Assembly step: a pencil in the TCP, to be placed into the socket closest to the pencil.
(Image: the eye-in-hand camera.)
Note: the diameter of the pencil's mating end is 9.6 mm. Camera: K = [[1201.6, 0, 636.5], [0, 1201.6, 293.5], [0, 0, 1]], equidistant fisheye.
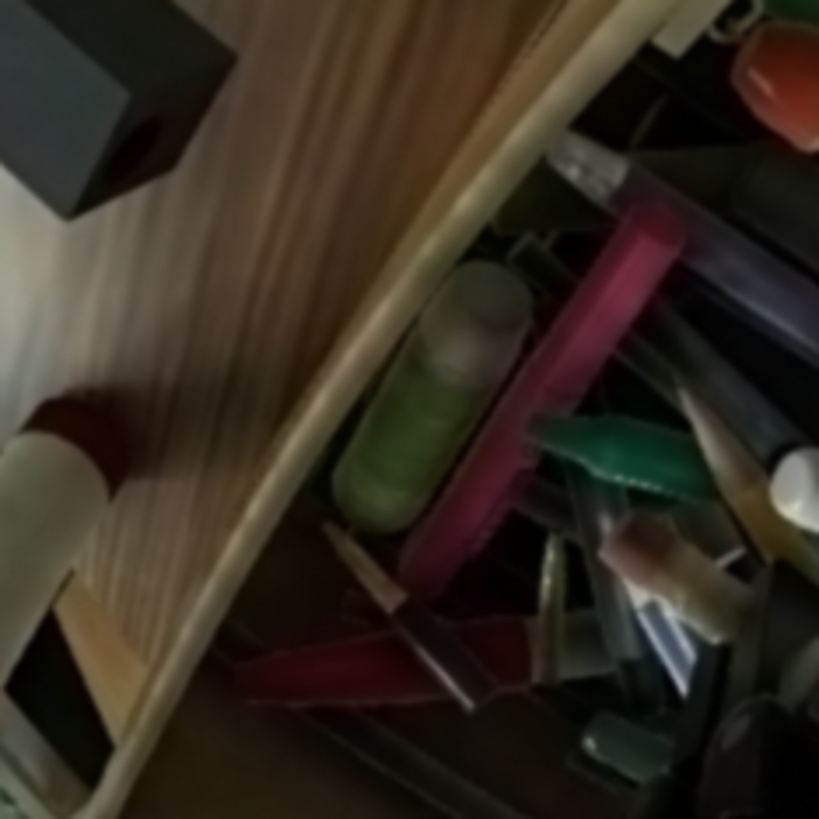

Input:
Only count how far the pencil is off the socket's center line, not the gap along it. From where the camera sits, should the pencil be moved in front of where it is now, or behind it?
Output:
in front
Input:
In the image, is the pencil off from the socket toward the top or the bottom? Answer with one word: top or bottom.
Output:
top
